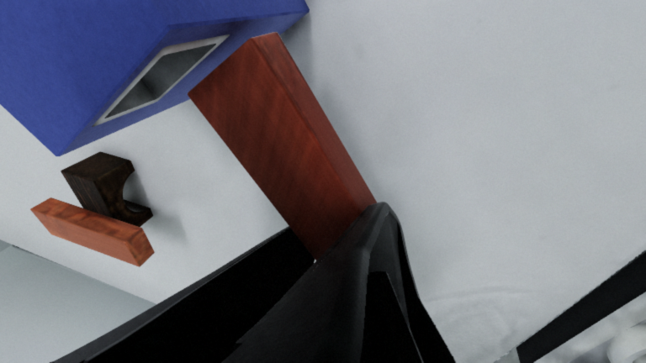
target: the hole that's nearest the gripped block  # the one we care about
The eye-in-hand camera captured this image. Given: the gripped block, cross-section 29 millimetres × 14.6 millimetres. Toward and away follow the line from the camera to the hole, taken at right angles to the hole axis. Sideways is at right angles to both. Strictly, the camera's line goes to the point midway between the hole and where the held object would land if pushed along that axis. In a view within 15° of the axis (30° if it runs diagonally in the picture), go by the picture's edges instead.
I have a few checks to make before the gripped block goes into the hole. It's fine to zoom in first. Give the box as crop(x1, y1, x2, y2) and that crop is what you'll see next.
crop(60, 0, 420, 360)
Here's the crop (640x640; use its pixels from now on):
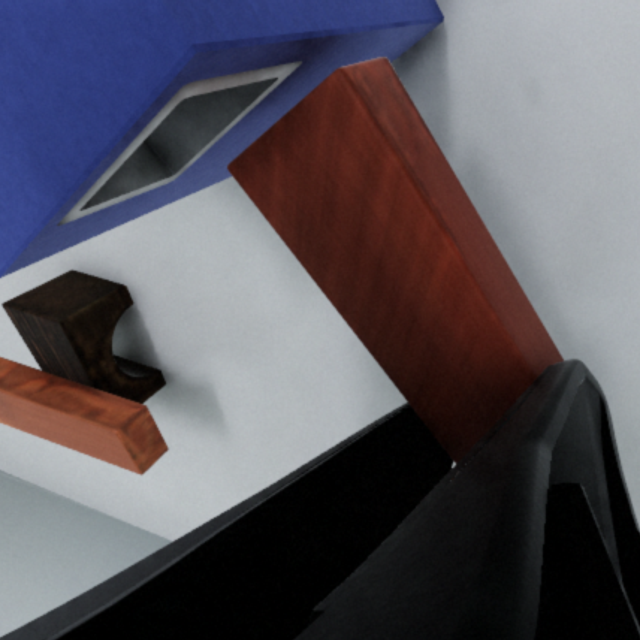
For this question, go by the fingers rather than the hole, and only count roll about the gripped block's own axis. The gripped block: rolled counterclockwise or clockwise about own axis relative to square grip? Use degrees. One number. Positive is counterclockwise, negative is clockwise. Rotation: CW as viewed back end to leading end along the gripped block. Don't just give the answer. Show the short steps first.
Across its leading end, its midline runs from (252, 155) to (364, 58)
Square in the fingers, that would run from (251, 155) to (365, 58)
So it's rolled about 1° counterclockwise
=> 1
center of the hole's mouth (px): (177, 145)
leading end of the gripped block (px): (302, 111)
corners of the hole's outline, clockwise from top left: (183, 98), (280, 76), (174, 175), (77, 212)
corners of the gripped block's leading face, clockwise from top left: (222, 167), (338, 65), (387, 53), (278, 144)
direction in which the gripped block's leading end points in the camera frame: [-0.51, -0.78, -0.36]
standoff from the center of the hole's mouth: 5.7 mm
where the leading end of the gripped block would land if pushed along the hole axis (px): (279, 77)
